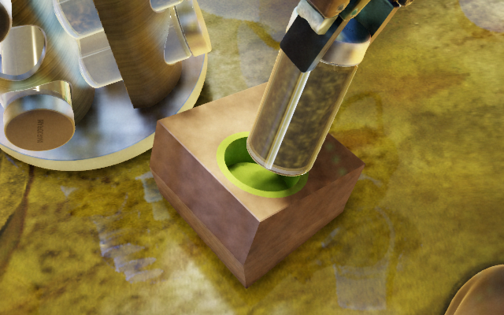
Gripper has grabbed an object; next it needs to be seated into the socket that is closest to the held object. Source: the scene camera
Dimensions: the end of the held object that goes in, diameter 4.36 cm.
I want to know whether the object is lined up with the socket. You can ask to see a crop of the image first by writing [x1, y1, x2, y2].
[190, 40, 380, 230]
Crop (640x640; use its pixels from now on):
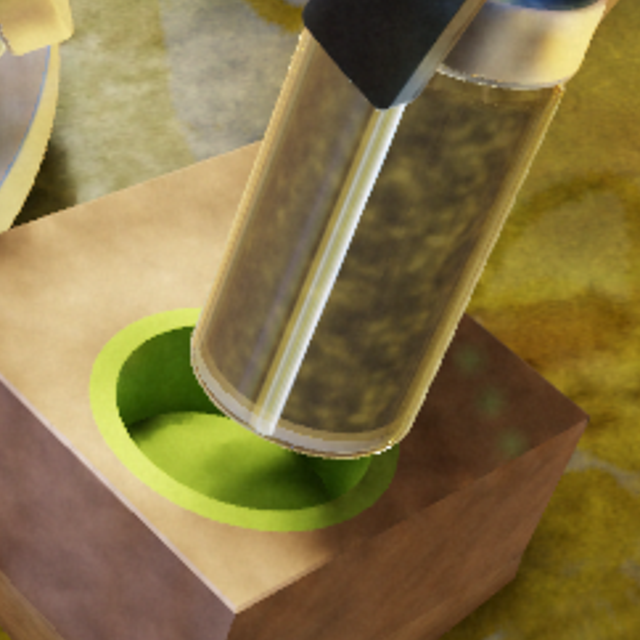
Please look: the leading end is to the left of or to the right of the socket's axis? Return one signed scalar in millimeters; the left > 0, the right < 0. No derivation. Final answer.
-7.6
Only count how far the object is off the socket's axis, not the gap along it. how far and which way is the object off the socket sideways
7.6 mm right
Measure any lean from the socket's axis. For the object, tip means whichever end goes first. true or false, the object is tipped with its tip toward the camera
true
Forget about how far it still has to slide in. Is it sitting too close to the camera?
No
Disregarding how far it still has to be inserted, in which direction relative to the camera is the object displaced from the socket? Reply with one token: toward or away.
away
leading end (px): (298, 388)
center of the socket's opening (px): (245, 413)
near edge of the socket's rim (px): (214, 499)
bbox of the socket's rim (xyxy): [115, 324, 373, 511]
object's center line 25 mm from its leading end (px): (343, 279)
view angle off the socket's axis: 49°
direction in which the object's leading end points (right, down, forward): [-0.29, 0.77, 0.57]
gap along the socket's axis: 7.4 mm
